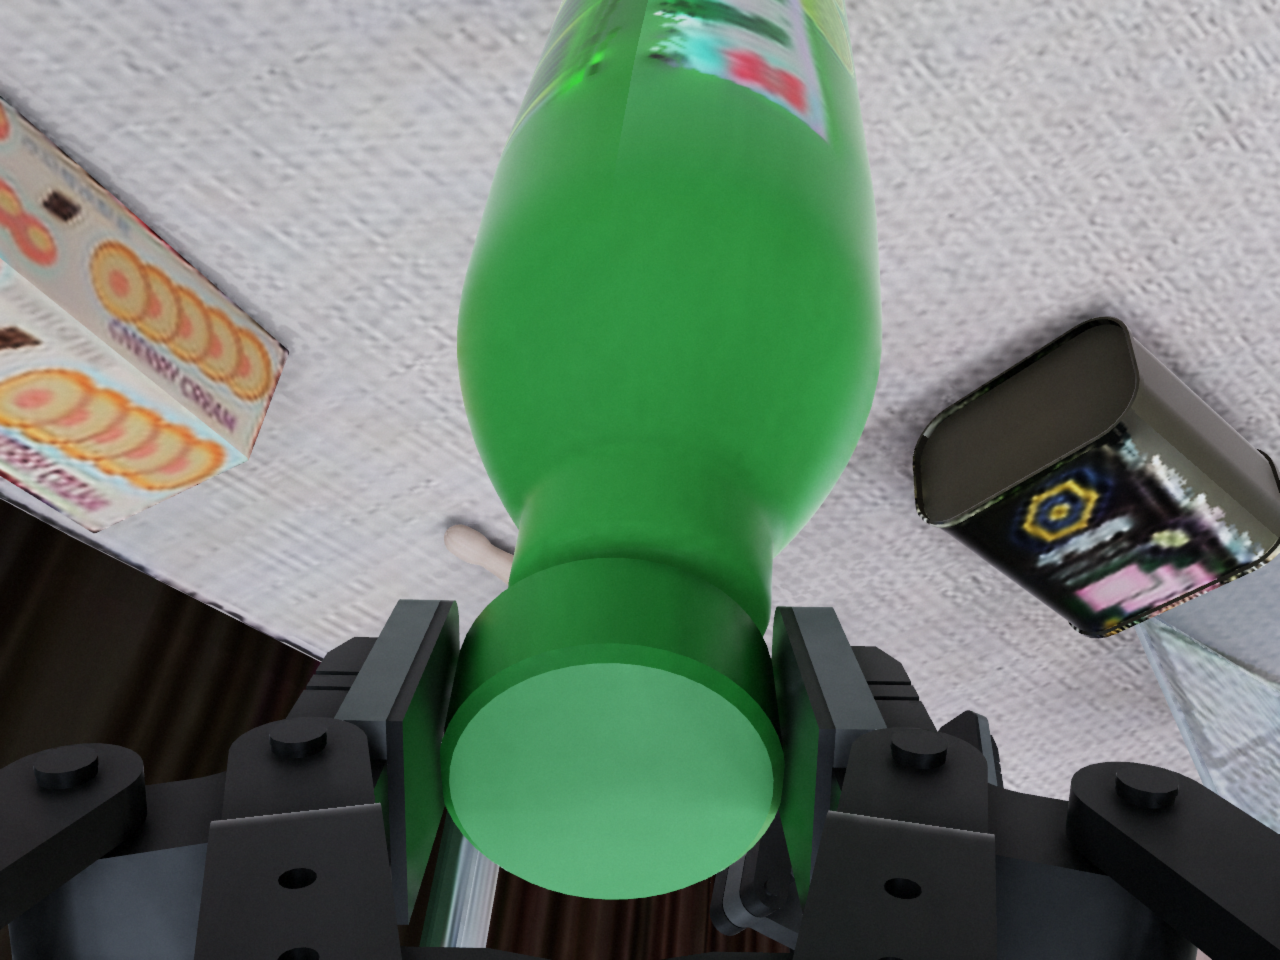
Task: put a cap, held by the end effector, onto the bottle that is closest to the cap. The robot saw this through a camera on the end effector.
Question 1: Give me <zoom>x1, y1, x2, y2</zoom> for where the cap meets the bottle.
<zoom>410, 460, 860, 910</zoom>
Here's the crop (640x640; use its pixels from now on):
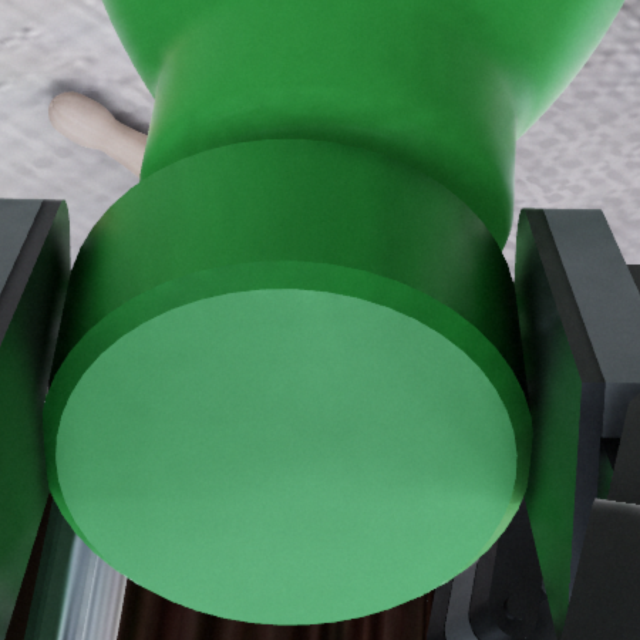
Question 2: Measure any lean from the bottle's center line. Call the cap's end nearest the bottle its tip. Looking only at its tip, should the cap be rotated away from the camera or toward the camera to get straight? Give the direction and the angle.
Toward the camera, 16°
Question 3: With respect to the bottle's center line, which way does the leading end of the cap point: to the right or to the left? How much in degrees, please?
3° left
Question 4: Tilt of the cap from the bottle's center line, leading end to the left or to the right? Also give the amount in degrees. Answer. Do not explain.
3° left
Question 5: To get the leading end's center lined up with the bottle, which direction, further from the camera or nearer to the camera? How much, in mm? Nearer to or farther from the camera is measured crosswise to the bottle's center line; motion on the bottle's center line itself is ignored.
4.2 mm nearer
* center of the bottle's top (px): (322, 227)
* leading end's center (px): (291, 324)
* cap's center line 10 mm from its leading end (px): (288, 403)
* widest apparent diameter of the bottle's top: 369 px
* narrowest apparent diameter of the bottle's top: 219 px
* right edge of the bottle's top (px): (507, 249)
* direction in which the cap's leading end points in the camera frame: [0.01, -0.52, 0.85]
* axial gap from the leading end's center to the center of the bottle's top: 7.8 mm
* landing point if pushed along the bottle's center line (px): (300, 251)
